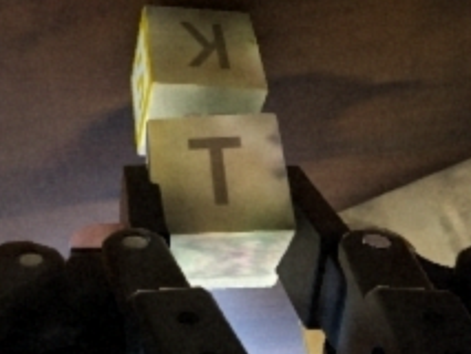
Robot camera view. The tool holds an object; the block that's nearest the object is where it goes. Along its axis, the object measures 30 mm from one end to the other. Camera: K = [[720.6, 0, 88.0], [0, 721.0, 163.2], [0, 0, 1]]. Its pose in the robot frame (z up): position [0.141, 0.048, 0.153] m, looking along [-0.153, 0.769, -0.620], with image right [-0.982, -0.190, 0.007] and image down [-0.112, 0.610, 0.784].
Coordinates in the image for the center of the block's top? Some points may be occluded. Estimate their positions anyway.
(199, 125)
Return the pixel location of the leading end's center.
(205, 150)
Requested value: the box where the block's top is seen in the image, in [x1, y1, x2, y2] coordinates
[136, 82, 271, 163]
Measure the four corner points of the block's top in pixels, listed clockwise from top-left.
(151, 82), (271, 88), (241, 163), (136, 158)
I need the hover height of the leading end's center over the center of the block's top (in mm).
10
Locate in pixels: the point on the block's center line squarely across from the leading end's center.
(204, 156)
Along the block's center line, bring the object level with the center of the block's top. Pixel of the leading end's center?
(201, 118)
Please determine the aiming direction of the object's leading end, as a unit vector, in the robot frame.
[0.02, -0.09, -1.00]
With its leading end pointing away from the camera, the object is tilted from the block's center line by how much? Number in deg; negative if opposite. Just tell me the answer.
-5
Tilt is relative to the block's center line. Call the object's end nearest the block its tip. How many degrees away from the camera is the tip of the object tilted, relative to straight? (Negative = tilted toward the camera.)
-5°
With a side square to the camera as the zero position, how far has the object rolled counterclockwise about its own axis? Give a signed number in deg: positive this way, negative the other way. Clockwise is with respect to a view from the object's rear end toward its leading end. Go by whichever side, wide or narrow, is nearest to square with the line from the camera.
-8
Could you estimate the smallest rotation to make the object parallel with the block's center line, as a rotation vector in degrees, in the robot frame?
[5, 1, 0]
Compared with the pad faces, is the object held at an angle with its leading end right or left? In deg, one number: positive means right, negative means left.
0
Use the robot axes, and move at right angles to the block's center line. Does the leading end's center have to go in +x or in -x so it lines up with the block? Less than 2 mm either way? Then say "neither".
neither
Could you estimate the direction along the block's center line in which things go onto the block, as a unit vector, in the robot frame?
[0.00, 0.00, -1.00]
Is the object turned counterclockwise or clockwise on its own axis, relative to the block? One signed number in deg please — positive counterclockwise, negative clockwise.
8
